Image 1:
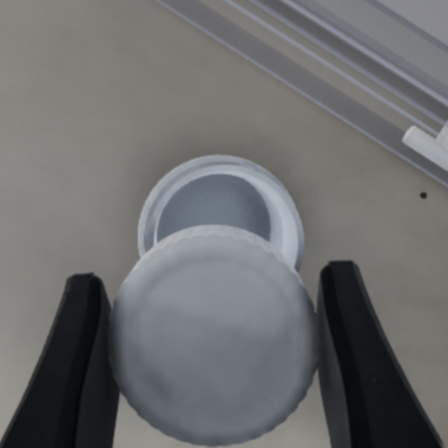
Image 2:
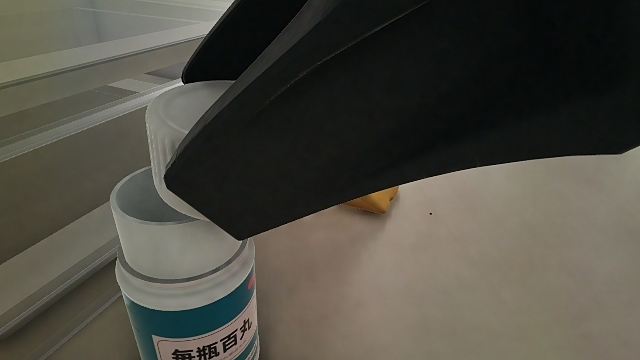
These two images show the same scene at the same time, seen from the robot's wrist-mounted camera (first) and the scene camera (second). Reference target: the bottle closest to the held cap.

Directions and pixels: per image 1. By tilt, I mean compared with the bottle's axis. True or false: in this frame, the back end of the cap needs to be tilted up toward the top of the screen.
True
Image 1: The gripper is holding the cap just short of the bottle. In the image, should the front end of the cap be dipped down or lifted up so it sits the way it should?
down
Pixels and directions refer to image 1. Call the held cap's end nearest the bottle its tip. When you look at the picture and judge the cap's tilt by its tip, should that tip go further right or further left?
The tip should go further left.
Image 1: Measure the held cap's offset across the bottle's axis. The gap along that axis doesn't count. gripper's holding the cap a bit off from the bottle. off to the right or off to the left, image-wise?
to the left
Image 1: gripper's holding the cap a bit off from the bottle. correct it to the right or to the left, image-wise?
to the right
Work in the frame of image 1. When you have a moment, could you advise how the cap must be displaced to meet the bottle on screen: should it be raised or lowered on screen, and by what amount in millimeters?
Raised, 13.9 mm
